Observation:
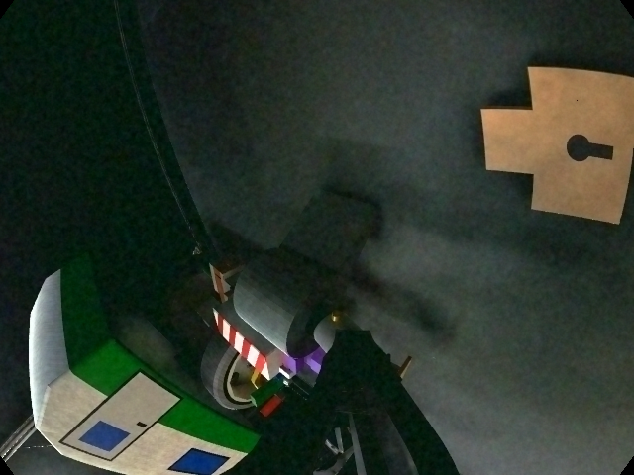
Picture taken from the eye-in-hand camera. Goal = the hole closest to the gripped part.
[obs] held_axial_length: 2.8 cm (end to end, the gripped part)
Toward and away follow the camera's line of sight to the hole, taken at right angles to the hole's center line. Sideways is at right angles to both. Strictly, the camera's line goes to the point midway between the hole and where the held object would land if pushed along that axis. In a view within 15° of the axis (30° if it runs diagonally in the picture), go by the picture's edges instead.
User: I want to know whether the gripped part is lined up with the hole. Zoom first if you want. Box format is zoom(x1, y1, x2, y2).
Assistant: zoom(280, 260, 380, 360)
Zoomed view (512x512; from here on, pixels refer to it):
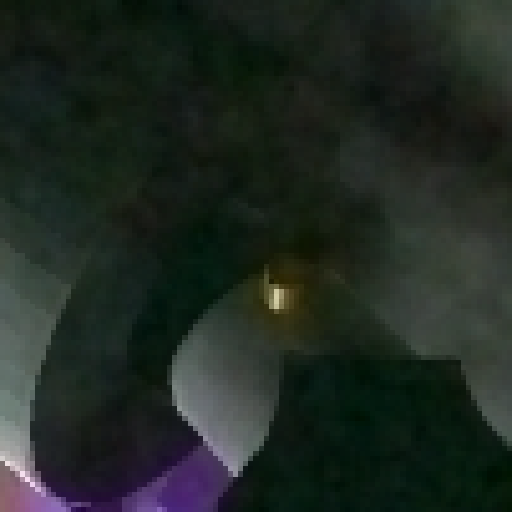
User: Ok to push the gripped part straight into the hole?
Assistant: No. Tilt the gripped part's back end 15° toward the top of the picture and 6° away from the viewer, pivoting on its leading end. Then guide it straight in.
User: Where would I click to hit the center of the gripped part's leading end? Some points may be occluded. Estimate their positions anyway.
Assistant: (249, 332)
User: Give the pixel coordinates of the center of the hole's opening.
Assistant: (201, 306)
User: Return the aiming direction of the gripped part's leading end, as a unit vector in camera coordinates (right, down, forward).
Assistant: [-0.56, -0.46, 0.69]
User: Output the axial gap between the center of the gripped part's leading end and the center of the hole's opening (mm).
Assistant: 6 mm
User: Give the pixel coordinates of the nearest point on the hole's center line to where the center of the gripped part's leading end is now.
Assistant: (248, 335)
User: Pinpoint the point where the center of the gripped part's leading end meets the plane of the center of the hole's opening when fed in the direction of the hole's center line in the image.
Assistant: (202, 303)
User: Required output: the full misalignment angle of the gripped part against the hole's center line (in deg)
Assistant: 16°
